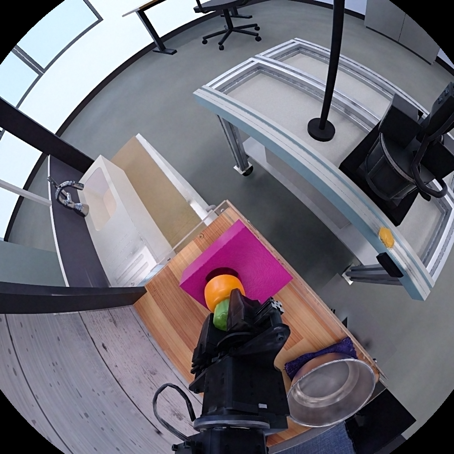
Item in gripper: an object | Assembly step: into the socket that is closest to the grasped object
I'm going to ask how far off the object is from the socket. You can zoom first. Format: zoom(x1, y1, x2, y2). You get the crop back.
zoom(190, 230, 290, 330)
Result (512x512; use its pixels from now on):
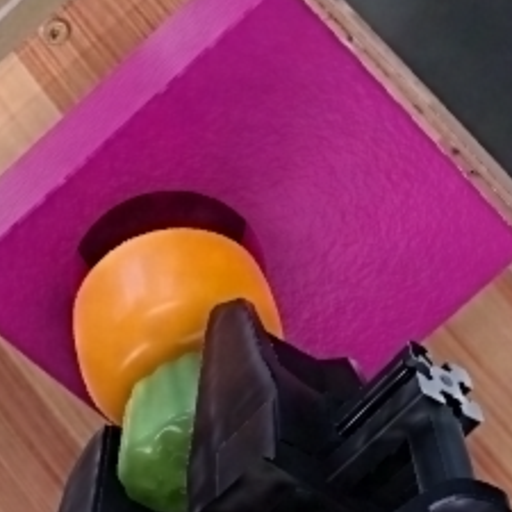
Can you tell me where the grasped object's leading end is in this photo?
(168, 300)
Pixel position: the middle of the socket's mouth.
(167, 278)
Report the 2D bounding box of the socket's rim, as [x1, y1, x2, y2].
[69, 190, 265, 359]
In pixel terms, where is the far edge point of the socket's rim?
(179, 359)
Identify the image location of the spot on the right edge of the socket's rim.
(265, 264)
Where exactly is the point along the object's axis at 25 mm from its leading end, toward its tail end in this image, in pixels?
(194, 394)
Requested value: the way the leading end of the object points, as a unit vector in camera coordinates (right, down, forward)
[-0.20, -0.42, 0.89]
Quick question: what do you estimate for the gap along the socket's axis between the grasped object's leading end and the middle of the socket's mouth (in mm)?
7.3 mm
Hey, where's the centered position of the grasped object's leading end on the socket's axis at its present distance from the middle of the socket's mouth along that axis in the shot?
(170, 297)
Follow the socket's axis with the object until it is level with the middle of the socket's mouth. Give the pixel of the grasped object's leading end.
(165, 282)
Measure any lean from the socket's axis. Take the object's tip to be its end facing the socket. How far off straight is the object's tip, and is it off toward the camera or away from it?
14°, toward the camera
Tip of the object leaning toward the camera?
Yes
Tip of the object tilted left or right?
Left
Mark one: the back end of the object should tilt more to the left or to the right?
left
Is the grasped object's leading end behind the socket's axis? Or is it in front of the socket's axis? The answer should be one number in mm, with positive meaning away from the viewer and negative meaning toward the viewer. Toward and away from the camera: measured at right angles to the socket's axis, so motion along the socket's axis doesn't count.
0.6
